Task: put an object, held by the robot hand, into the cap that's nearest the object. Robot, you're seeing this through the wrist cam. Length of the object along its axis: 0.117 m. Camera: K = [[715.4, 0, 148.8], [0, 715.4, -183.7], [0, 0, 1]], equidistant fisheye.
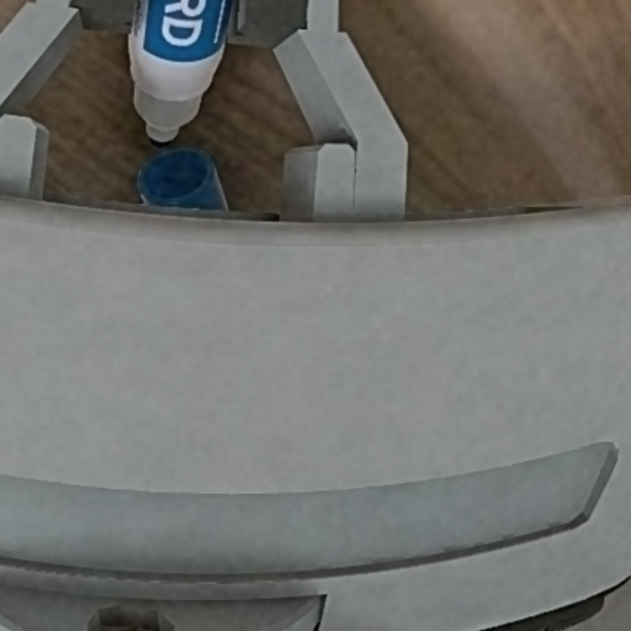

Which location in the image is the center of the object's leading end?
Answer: (158, 147)

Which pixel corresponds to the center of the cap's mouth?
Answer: (175, 174)

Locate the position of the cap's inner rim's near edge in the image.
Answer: (183, 195)

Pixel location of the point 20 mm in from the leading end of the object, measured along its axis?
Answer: (169, 85)

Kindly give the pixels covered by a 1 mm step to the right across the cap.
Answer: 4.5

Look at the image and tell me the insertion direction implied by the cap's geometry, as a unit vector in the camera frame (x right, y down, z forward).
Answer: [0.26, 0.92, 0.28]

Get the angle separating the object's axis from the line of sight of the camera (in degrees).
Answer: 38

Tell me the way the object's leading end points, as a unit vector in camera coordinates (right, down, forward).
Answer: [-0.09, 0.90, 0.43]

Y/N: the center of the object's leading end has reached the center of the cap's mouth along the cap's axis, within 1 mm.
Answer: no

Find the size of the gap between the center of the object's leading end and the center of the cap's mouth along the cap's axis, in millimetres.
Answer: 10.6

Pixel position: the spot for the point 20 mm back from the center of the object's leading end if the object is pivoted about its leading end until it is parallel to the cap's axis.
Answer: (132, 77)

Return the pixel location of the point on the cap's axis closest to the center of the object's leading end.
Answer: (163, 141)

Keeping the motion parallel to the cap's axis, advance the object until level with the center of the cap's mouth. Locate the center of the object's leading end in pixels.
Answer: (171, 180)

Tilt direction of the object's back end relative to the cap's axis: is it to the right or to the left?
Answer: right

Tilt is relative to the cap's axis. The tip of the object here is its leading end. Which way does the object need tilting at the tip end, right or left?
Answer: Right

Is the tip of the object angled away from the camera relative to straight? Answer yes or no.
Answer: yes

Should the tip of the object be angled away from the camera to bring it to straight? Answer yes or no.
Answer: no

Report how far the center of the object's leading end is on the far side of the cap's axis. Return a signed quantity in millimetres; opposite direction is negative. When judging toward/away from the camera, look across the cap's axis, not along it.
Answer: -1.4

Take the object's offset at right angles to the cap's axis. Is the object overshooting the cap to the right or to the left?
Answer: left

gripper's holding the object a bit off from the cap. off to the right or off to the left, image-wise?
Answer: to the left
